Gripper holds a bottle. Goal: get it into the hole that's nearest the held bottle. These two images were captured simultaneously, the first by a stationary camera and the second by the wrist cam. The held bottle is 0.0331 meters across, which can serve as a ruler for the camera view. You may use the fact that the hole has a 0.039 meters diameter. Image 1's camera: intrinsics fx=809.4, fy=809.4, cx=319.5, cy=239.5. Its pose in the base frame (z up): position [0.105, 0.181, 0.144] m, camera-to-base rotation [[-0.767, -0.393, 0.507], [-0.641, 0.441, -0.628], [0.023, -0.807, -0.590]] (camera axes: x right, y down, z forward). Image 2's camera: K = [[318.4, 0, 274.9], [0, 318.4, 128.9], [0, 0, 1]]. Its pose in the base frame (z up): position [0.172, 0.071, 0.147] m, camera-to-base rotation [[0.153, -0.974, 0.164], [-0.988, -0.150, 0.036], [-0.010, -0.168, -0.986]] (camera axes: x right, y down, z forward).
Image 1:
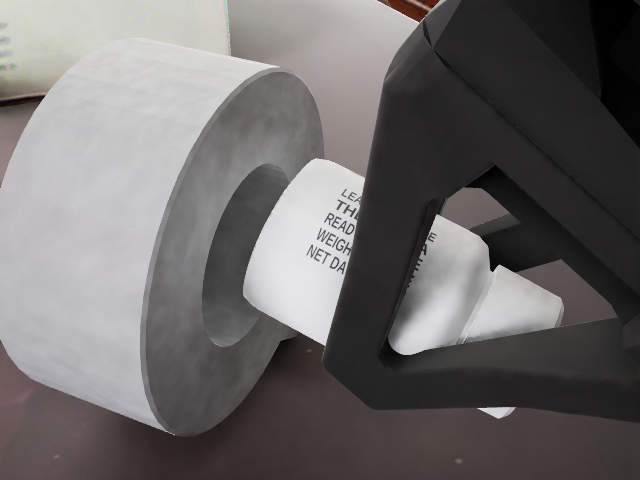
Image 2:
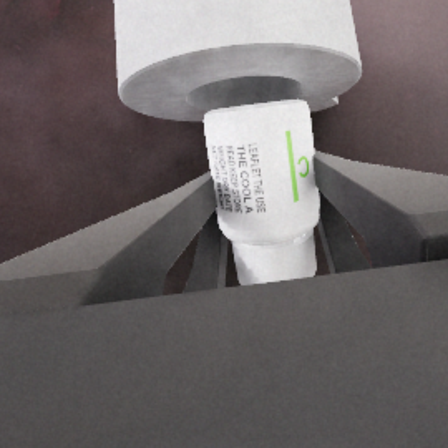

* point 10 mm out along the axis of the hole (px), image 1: [294, 268]
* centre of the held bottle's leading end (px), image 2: [255, 104]
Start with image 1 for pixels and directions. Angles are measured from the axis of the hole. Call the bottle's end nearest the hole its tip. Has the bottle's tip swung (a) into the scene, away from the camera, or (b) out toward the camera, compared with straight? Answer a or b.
b
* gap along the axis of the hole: 5.1 mm
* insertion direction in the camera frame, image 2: [-0.13, -0.98, 0.17]
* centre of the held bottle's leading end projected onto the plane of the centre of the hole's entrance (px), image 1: [257, 220]
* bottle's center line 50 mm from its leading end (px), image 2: [275, 255]
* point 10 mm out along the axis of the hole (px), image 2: [248, 125]
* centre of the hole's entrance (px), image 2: [245, 96]
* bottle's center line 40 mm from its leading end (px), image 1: [458, 320]
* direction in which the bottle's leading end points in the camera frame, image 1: [-0.88, -0.46, 0.15]
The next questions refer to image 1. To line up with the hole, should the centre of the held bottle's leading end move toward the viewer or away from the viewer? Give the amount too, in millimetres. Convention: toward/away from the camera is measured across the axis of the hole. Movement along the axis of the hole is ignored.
away, 1.8 mm
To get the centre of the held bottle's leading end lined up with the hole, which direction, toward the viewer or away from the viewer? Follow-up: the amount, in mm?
away, 1.8 mm
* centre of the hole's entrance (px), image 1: [250, 255]
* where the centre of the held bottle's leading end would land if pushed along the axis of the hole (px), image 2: [253, 89]
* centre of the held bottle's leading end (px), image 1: [279, 227]
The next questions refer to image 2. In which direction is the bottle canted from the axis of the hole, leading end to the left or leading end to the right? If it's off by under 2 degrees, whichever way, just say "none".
none
